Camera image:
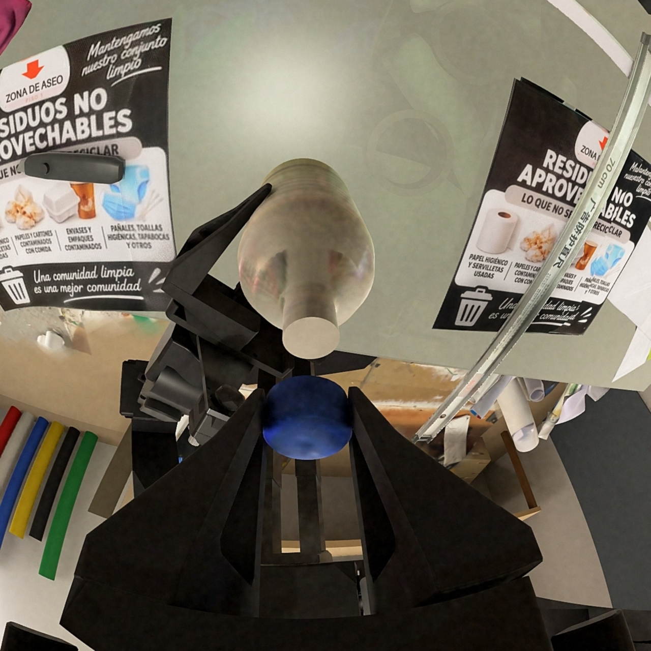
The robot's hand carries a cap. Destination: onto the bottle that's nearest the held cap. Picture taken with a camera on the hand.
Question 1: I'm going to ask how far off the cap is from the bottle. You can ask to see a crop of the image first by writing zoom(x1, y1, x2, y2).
zoom(220, 300, 400, 480)
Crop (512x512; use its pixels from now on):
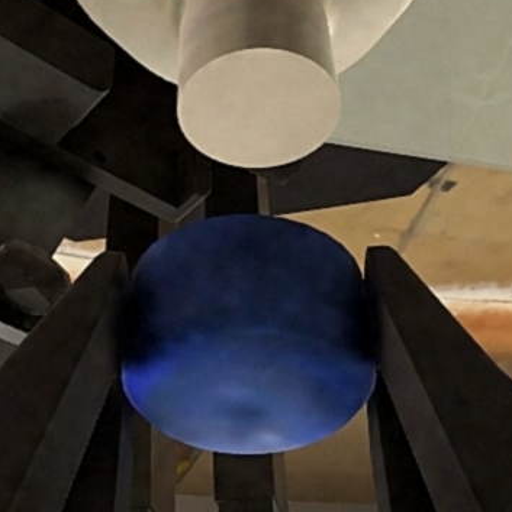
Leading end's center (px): [247, 295]
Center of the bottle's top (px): [259, 111]
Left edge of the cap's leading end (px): [131, 298]
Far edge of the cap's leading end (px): [252, 362]
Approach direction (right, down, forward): [-0.08, -0.65, 0.75]
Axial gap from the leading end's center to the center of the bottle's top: 33.3 mm
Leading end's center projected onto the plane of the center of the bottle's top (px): [238, 107]
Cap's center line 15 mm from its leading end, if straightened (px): [253, 403]
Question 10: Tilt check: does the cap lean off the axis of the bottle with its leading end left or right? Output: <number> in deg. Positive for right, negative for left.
1
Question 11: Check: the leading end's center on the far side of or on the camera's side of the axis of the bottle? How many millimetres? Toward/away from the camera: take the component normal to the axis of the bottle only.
Camera's side, 1.0 mm
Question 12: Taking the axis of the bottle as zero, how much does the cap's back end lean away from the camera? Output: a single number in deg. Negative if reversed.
-5
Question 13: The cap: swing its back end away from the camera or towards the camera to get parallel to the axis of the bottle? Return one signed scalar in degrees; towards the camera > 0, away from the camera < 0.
-5
